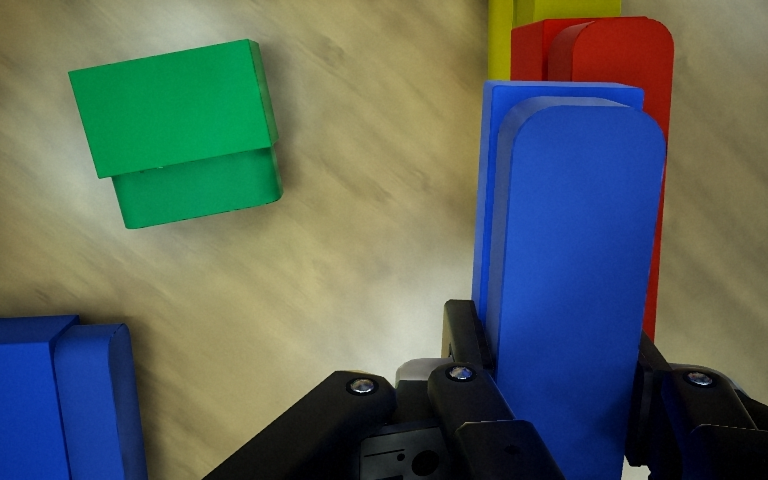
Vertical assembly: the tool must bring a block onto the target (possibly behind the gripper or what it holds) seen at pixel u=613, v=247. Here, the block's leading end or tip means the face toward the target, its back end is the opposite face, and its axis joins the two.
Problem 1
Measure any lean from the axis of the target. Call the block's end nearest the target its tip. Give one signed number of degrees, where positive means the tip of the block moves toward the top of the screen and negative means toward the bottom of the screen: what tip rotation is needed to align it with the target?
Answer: -3
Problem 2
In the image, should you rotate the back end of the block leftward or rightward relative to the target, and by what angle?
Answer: Rightward, 6°
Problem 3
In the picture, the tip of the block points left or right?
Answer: right
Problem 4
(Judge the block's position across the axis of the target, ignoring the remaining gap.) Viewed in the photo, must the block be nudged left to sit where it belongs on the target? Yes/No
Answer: No
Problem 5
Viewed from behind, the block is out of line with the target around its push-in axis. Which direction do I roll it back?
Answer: Counterclockwise
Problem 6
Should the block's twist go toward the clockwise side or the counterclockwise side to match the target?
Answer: counterclockwise
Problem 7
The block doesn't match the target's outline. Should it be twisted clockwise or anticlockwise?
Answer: anticlockwise
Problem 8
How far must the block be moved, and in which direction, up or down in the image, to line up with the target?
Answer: 17.7 mm up
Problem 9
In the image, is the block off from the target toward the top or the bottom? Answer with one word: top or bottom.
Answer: bottom
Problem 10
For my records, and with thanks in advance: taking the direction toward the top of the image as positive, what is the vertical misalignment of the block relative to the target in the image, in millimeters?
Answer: -17.7 mm
